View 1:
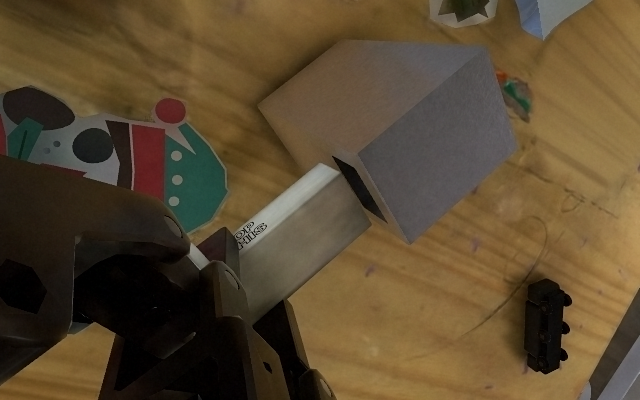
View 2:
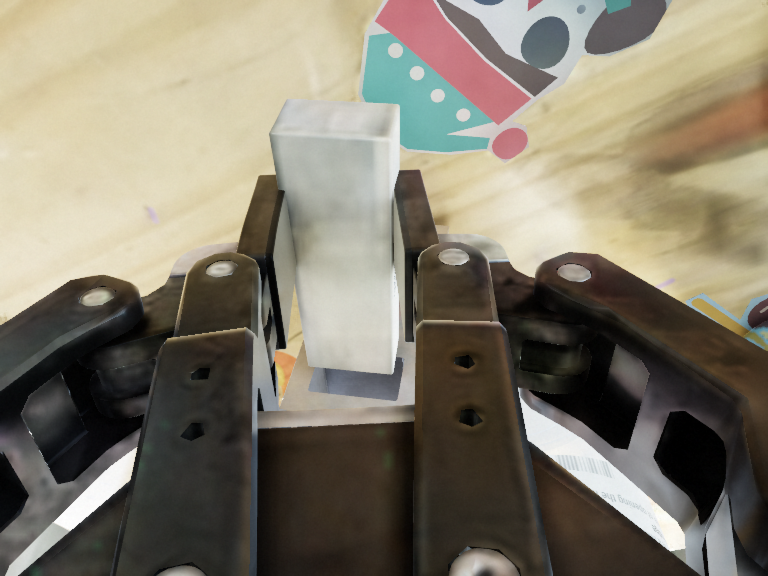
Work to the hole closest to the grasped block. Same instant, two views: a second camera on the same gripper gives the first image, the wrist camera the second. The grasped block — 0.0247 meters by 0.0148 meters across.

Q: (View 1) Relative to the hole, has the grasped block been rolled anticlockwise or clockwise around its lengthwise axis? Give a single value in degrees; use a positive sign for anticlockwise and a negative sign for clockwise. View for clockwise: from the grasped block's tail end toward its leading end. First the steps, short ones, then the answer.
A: Across its leading end, its midline runs from (330, 166) to (361, 218)
Matched to the hole, that would run from (330, 166) to (361, 217)
So it's rolled about 2° anticlockwise
Answer: 2
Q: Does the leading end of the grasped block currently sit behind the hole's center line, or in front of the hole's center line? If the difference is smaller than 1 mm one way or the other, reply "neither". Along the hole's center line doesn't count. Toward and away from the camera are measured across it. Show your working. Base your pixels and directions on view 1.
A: View 1: leading end at (346, 193), hole at (359, 189)
View 2: leading end at (354, 351), hole at (357, 374)
Let g be the gap along the axis, d the offset away from view 1's camera, and s the offset downward in view 1
s ≈ -1.9 mm
In view 1 it looks 4.3 mm out along the axis: 0.98 g + 0.22 d = 4.3
In view 2 it looks 6.7 mm out along the axis: 0.63 g + 0.73 d - 0.25 s = 6.7
Solving: g = 3.1 mm, d = 5.9 mm
Answer: behind
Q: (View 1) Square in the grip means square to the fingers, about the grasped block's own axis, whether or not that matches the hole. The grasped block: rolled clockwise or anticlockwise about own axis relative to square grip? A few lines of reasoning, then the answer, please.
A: Across its leading end, its midline runs from (330, 166) to (361, 218)
Square in the fingers, that would run from (327, 165) to (365, 219)
So it's rolled about 11° clockwise
Answer: clockwise
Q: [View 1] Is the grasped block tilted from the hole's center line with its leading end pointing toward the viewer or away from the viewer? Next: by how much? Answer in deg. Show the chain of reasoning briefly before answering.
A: If it were straight, the grasped block would be seen about 79° from end-on
It's seen about 76° from end-on
Its tail end leans 79 - 76 = 3° toward the viewer, so its leading end points away from the viewer
Answer: away, 3°
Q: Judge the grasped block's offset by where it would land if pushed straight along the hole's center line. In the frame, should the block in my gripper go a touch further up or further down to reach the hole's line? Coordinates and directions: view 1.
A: down
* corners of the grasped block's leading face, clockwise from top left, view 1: (320, 161), (341, 171), (373, 225), (351, 211)
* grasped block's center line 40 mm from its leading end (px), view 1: (256, 269)
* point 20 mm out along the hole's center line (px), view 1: (314, 228)
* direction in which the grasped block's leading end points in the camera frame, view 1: [0.76, -0.63, 0.18]
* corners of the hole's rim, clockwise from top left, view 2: (320, 349), (405, 357), (397, 401), (307, 391)
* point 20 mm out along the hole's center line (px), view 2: (352, 326)
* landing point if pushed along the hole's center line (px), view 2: (355, 358)
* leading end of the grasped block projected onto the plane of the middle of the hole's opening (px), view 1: (353, 187)
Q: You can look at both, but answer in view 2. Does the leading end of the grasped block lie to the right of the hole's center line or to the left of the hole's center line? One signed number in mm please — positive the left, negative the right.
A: 0.1
